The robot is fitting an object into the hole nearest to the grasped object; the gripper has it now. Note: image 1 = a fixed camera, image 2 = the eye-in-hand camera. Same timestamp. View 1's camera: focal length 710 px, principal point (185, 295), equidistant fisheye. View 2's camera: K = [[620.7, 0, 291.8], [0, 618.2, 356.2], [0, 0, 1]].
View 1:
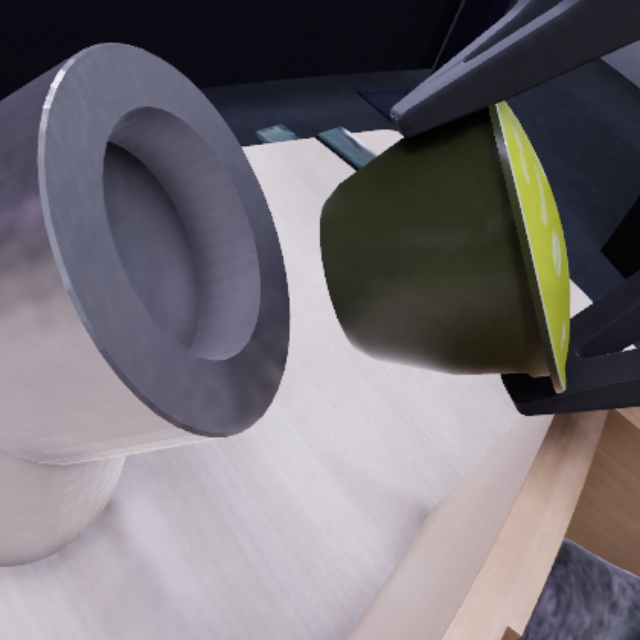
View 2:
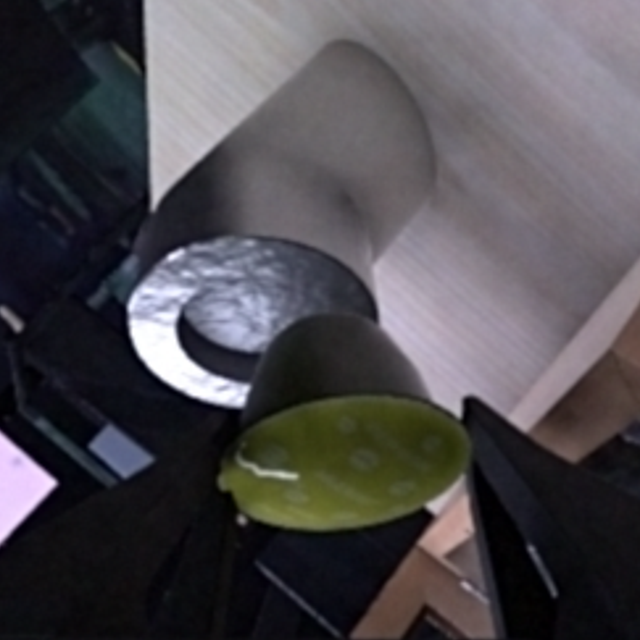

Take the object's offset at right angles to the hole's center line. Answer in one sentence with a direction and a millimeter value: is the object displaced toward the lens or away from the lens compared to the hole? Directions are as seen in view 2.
It is displaced 14.3 mm toward the lens.
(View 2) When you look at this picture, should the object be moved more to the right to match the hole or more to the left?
left
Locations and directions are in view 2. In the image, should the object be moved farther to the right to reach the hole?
No
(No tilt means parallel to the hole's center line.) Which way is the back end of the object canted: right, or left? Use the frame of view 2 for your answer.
It's canted right.
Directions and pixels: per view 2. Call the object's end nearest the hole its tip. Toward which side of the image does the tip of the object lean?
Left
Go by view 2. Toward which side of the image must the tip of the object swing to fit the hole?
Right
